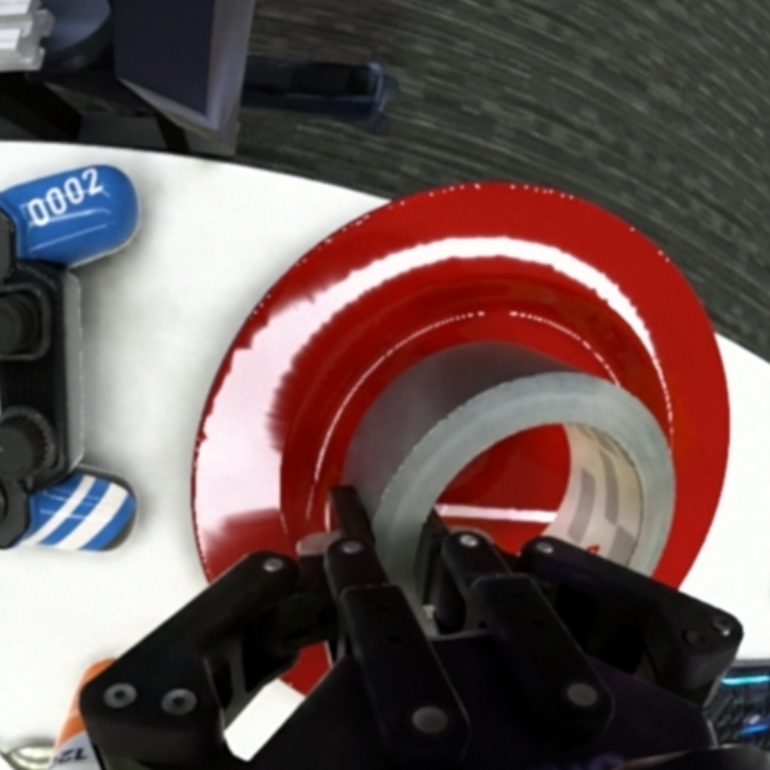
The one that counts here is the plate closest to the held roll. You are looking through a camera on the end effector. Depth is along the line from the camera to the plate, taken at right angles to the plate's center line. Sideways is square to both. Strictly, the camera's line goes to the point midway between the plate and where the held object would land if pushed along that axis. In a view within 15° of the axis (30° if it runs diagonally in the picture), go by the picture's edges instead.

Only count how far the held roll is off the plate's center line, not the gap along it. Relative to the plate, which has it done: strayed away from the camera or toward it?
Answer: toward
